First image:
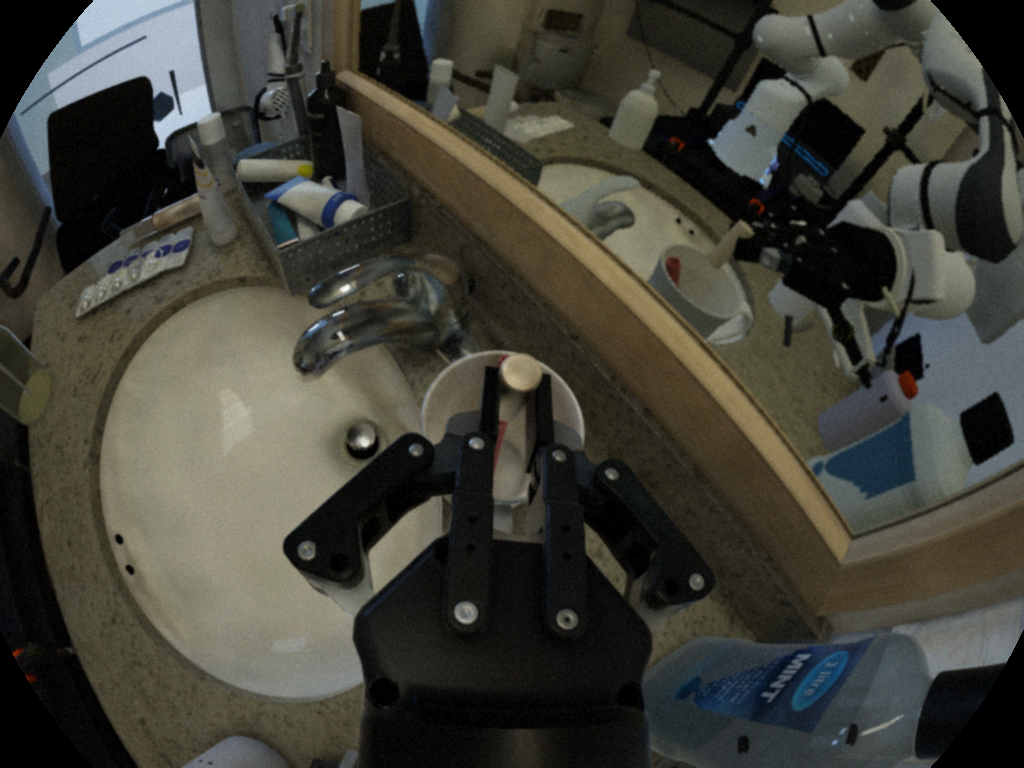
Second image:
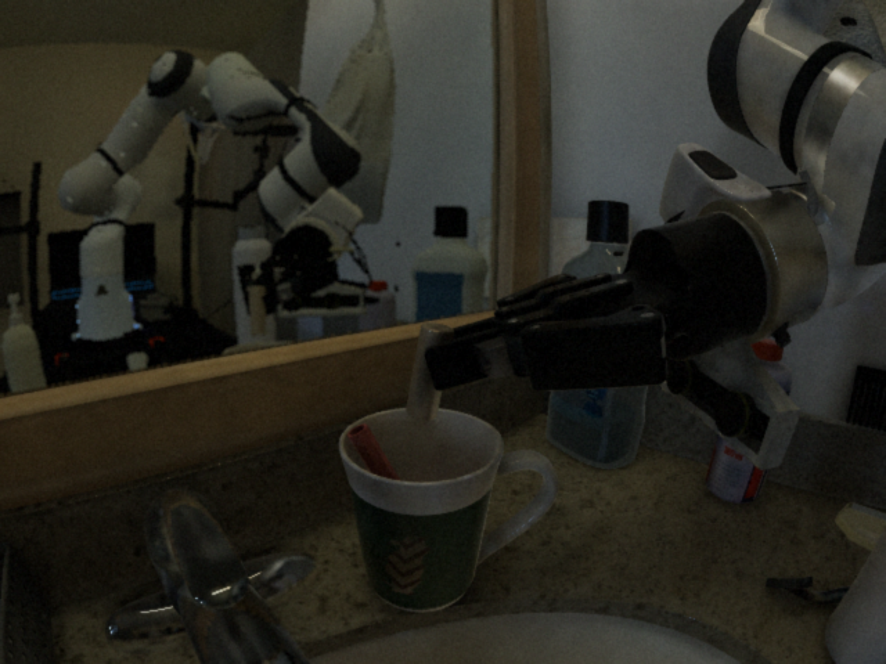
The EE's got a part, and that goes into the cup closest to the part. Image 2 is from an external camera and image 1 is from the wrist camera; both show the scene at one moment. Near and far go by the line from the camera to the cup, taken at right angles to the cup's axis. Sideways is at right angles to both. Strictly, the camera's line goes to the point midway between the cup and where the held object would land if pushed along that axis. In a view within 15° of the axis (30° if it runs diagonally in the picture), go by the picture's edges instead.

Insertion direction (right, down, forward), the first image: [-0.20, 0.47, 0.86]
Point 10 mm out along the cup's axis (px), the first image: x=509, y=413
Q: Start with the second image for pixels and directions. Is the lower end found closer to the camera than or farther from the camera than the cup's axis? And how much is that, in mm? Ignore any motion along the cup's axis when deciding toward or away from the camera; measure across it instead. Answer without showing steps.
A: 4.0 mm closer
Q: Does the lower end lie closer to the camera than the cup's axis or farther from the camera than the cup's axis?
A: Closer
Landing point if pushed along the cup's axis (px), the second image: x=421, y=442
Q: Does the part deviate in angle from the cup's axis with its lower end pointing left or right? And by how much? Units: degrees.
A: 9.3 deg left
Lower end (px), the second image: x=421, y=413
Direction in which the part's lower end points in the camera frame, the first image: [-0.15, 0.33, 0.93]
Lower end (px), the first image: x=504, y=406
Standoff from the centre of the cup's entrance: 17.5 mm
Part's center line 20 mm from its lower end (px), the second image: x=427, y=379
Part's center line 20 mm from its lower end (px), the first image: x=510, y=393
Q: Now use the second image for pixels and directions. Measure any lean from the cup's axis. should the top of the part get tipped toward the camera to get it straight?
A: no
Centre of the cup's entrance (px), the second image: x=421, y=439
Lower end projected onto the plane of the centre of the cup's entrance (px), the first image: x=499, y=419
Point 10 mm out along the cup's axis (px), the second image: x=421, y=423
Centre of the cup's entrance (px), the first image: x=506, y=420
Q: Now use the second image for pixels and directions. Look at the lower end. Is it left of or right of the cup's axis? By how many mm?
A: 0.2 mm left
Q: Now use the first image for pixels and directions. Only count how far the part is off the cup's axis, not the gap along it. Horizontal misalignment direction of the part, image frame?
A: left
